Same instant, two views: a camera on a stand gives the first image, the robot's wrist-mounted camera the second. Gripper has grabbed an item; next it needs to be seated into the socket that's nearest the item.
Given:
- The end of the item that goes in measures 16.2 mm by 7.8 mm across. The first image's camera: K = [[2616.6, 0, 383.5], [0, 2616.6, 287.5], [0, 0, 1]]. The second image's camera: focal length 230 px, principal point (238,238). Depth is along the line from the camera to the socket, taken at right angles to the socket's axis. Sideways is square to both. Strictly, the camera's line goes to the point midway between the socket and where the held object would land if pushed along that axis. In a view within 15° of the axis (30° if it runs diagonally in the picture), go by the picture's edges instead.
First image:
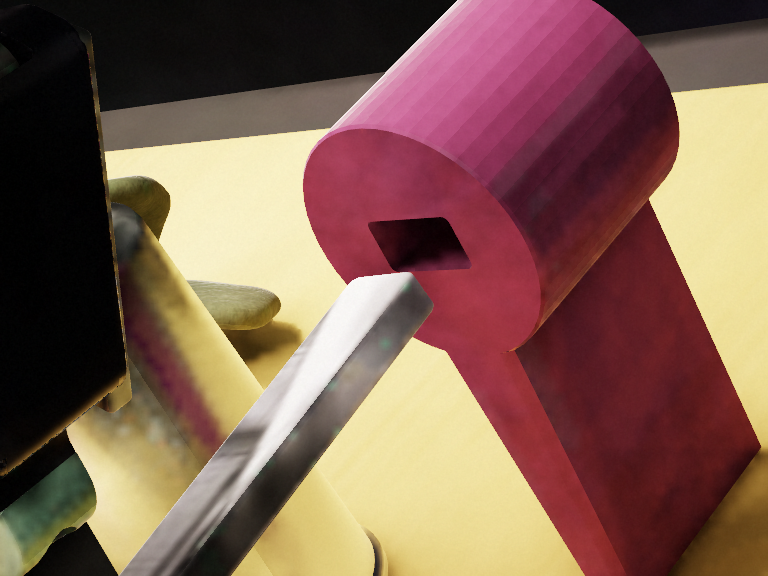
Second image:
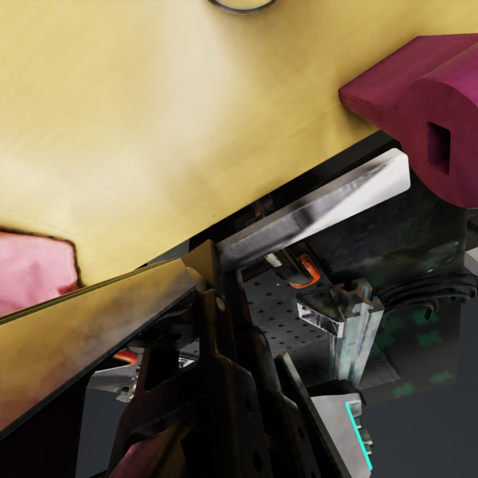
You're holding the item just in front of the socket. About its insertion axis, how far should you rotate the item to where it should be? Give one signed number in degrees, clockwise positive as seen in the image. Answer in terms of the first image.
+5°
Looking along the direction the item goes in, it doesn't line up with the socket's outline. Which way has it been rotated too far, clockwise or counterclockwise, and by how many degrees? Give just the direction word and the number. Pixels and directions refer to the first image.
counterclockwise 5
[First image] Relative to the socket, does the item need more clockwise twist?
Yes.
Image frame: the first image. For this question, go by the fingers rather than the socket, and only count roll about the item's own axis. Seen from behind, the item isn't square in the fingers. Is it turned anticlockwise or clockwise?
clockwise
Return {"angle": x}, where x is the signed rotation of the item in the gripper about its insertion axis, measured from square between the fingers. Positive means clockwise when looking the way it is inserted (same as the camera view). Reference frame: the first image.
{"angle": 2}
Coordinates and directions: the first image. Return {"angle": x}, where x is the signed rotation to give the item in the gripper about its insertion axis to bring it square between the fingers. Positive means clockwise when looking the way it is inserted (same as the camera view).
{"angle": -2}
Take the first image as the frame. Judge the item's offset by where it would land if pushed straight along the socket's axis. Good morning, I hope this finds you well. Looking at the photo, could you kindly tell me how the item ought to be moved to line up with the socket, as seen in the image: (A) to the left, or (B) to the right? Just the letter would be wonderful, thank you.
A
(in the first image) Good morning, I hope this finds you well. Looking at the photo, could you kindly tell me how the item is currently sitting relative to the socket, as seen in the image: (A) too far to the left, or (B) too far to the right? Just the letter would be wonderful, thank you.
B
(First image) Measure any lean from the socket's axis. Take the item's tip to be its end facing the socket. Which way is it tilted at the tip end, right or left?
left
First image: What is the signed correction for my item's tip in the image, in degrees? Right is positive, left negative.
4°
